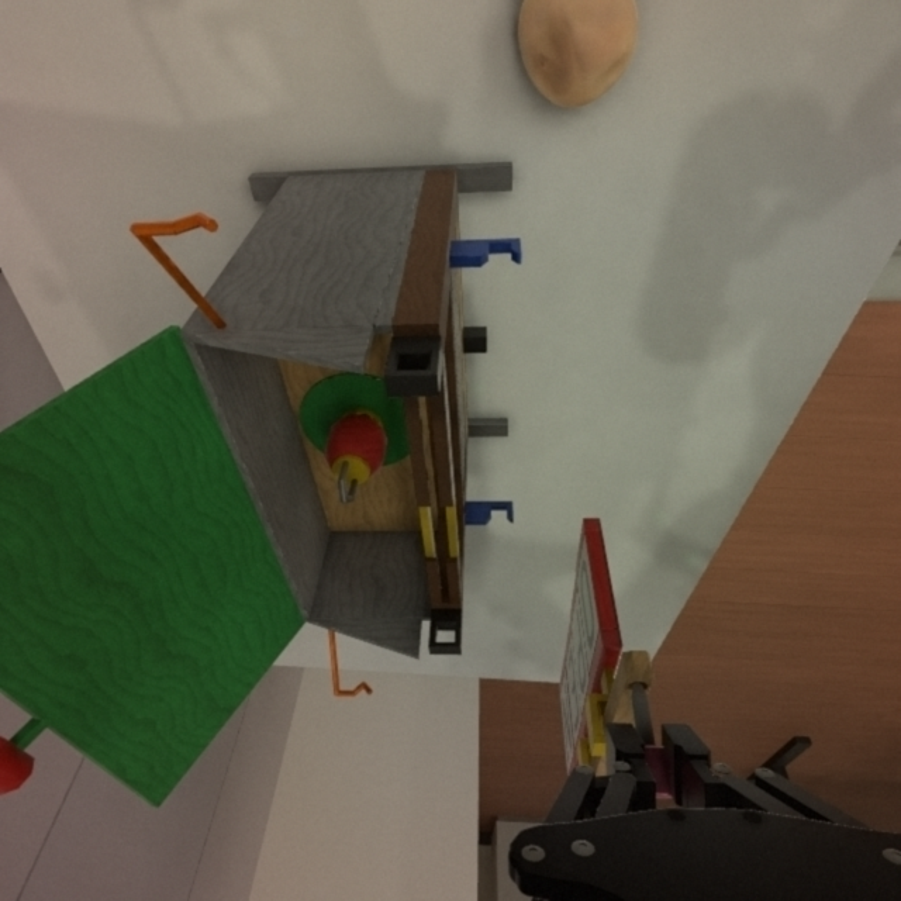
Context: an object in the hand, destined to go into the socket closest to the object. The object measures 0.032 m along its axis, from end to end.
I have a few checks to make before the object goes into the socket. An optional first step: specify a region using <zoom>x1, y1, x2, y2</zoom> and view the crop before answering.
<zoom>590, 630, 740, 780</zoom>
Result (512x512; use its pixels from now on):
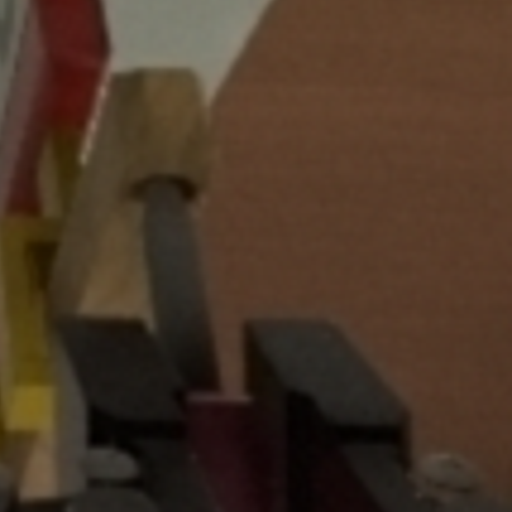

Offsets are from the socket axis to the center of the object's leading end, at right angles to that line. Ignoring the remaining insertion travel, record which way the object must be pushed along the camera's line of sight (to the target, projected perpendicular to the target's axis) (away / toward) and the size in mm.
Away, 3.6 mm

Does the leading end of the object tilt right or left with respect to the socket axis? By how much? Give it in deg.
right, 3°

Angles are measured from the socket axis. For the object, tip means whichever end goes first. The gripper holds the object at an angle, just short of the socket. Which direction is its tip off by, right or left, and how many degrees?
Right, 3 degrees

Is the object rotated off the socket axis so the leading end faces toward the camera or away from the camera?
toward

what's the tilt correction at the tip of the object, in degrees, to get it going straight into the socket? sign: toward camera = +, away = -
-12°
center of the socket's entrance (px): (162, 190)
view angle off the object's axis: 78°
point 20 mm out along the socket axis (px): (204, 409)
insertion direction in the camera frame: [0.04, -0.69, 0.72]
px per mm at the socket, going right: 10.6

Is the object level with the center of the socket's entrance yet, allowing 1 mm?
yes
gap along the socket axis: 0.8 mm
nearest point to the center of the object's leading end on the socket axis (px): (163, 198)
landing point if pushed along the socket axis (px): (159, 173)
